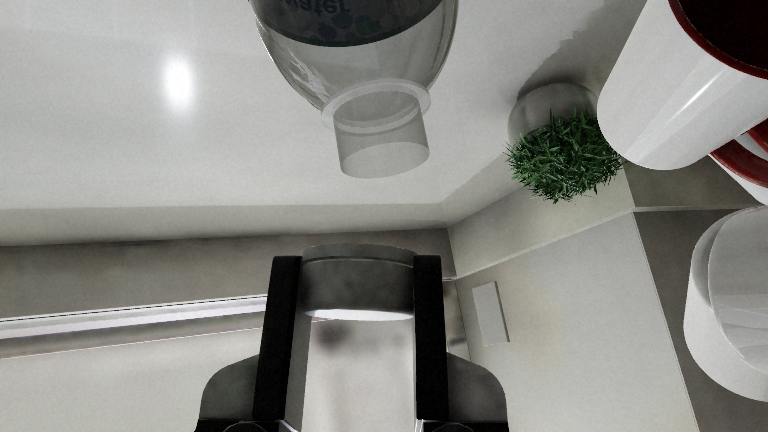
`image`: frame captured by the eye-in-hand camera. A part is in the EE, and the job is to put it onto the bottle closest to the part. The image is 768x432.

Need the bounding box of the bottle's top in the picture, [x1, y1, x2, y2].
[321, 84, 431, 137]
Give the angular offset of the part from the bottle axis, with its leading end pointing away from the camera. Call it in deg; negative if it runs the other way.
0.4
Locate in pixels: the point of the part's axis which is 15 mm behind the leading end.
(358, 316)
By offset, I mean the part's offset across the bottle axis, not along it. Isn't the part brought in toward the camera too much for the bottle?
Yes
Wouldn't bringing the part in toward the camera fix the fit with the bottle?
No
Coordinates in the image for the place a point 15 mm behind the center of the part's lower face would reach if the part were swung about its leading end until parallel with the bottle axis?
(370, 315)
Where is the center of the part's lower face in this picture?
(361, 256)
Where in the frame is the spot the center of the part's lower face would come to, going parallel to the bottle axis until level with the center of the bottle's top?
(338, 108)
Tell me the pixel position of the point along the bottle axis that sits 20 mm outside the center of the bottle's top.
(388, 178)
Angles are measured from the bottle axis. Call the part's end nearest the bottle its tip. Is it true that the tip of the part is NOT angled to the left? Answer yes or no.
yes
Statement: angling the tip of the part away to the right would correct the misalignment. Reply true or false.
false
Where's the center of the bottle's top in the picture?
(376, 113)
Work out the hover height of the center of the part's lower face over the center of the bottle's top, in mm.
42 mm
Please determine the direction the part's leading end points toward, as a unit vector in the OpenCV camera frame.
[0.03, -0.96, 0.27]
